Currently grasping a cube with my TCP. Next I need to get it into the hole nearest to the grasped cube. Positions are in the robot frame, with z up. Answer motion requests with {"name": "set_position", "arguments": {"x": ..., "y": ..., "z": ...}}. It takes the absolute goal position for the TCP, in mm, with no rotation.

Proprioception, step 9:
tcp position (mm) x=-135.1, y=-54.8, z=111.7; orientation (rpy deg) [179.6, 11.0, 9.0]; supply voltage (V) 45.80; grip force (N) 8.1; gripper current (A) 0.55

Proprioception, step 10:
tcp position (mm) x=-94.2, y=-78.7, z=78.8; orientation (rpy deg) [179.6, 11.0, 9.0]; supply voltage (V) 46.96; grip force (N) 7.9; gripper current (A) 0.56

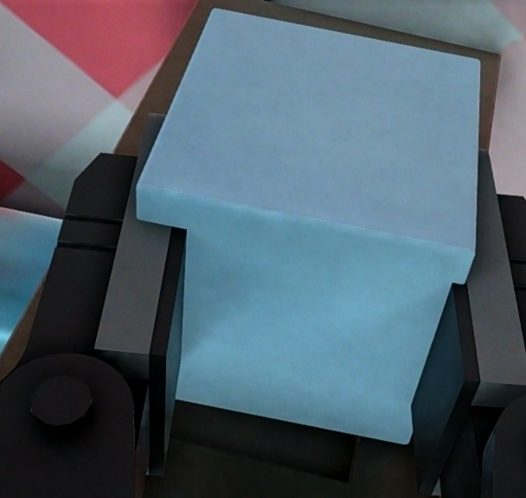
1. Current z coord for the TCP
78.8 mm
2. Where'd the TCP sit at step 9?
x=-135.1, y=-54.8, z=111.7
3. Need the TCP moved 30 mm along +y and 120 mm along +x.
{"name": "set_position", "arguments": {"x": 25.8, "y": -48.7, "z": 78.8}}
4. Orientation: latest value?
[179.6, 11.0, 9.0]
